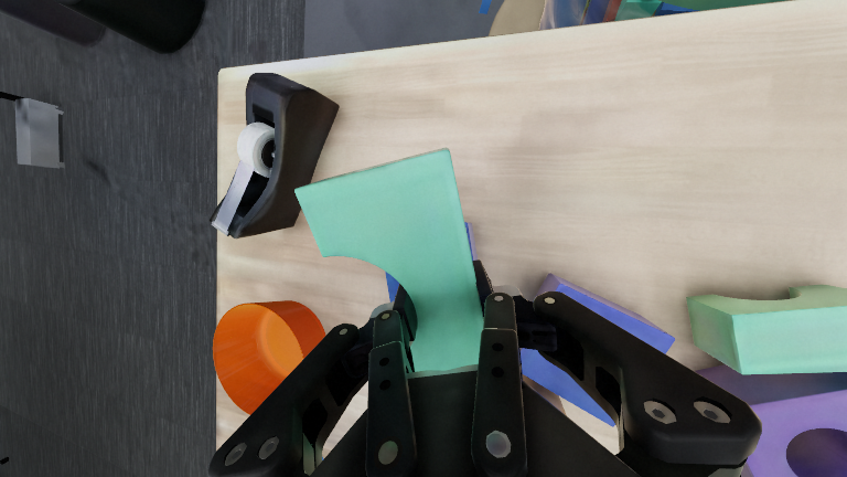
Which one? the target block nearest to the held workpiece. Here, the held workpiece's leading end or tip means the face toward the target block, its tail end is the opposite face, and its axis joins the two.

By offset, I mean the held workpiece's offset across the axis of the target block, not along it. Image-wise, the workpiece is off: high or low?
High
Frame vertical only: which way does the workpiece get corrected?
Toward the bottom
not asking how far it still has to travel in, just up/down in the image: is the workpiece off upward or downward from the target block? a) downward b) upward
b
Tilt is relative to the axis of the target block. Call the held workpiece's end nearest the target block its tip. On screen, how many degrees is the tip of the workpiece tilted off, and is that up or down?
18°, up
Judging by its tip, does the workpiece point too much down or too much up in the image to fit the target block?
up
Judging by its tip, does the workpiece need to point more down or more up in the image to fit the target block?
down
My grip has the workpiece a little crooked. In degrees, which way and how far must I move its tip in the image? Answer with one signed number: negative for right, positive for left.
-11°
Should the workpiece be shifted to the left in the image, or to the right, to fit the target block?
It should be shifted to the left.
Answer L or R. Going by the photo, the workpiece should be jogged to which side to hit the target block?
L
